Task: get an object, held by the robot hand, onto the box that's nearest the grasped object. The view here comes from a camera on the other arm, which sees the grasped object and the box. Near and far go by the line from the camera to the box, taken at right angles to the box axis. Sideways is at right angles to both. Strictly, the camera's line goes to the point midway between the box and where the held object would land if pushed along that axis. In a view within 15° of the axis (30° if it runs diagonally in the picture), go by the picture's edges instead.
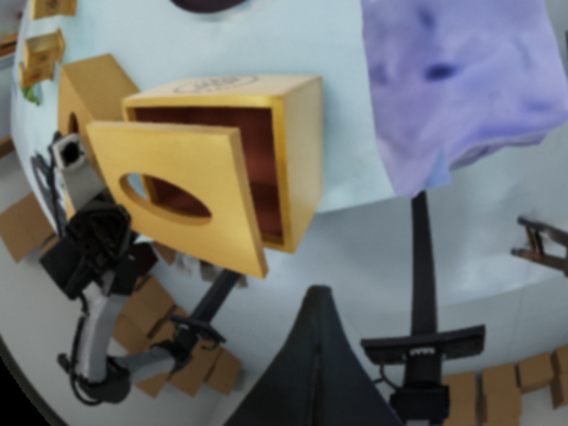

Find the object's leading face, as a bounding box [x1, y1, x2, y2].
[93, 120, 269, 270]
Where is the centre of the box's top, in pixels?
[192, 172]
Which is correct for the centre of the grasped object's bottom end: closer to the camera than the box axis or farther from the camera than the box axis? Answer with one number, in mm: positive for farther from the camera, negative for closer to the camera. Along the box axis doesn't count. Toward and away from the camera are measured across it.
-0.2
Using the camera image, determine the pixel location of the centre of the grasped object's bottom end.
[166, 192]
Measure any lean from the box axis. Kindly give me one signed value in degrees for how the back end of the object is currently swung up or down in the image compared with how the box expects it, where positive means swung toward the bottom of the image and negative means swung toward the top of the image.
+4°
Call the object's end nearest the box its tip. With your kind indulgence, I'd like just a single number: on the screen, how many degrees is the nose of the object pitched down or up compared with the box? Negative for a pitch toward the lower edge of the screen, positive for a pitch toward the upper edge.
+4°
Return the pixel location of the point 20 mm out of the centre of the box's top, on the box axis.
[175, 185]
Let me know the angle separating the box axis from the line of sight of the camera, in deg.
52
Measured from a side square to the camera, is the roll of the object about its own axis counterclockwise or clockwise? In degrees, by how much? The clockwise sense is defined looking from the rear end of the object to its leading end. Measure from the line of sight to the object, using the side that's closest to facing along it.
35° clockwise
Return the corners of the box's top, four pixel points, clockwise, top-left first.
[119, 99], [283, 95], [293, 255], [151, 213]
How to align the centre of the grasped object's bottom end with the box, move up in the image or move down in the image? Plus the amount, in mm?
0.2 mm down
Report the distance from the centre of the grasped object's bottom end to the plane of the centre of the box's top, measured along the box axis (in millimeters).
30.1
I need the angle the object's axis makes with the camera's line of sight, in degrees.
61
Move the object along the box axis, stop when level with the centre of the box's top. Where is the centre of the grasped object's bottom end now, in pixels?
[192, 172]
